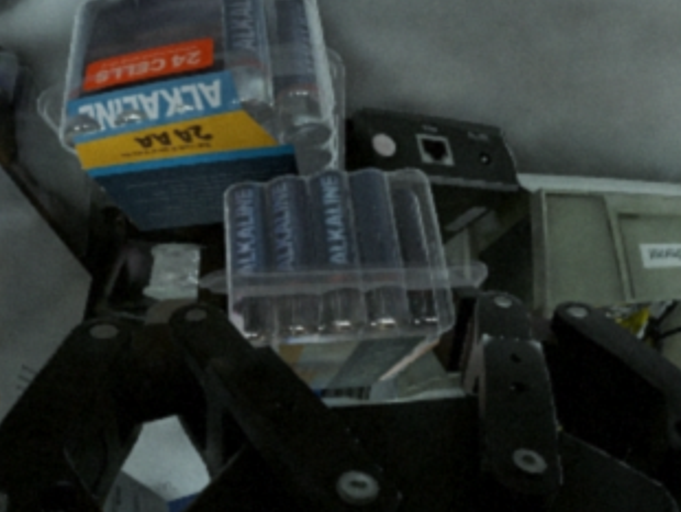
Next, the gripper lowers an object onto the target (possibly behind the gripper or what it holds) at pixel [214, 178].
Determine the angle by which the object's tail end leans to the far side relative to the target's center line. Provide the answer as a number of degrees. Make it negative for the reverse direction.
-5.2

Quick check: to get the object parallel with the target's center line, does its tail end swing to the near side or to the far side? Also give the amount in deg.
Far side, 5.2°

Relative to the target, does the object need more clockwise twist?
No.

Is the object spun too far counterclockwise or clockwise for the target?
Clockwise

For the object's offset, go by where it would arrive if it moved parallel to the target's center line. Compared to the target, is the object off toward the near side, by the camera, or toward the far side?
Toward the far side, 8.8 mm.

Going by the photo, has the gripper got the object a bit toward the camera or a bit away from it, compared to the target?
A bit away from the camera, 8.8 mm.
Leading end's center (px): (316, 225)
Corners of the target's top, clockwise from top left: (52, 138), (332, 94), (334, 211), (140, 233)
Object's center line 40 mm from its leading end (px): (329, 353)
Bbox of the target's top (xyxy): [52, 94, 334, 233]
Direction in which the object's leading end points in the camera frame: [-0.04, -0.93, 0.37]

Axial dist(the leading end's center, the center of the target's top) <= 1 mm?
No
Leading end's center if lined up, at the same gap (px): (216, 221)
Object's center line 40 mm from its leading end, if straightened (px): (329, 355)
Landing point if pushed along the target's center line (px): (311, 183)
